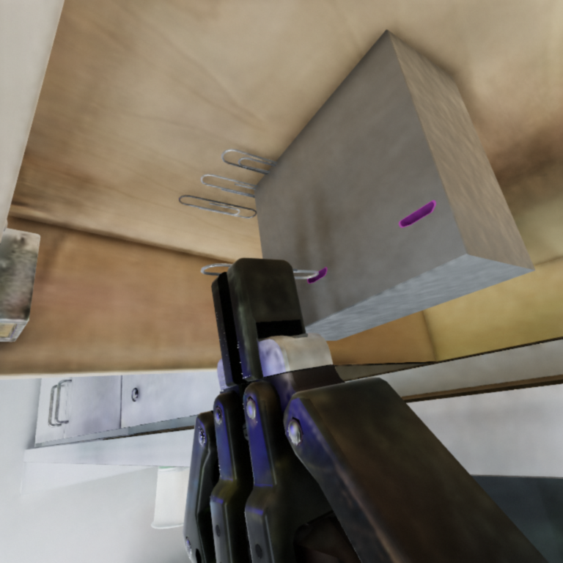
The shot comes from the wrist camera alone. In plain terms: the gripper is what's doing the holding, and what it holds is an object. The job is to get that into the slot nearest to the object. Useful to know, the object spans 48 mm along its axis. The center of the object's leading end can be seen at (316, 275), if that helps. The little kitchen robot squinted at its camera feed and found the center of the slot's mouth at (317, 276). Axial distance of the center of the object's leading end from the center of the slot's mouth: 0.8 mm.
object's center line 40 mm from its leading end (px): (223, 271)
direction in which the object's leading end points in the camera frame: [0.83, 0.02, 0.56]
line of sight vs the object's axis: 50 deg
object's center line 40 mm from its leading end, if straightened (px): (223, 264)
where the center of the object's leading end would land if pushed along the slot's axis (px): (317, 275)
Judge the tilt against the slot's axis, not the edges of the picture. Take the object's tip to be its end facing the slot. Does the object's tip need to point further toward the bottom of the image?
Yes
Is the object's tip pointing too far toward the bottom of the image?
No
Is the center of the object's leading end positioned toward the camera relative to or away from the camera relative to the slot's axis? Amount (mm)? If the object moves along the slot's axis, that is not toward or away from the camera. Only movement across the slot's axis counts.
toward, 0.4 mm
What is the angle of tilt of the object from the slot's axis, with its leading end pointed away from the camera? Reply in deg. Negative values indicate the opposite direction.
1
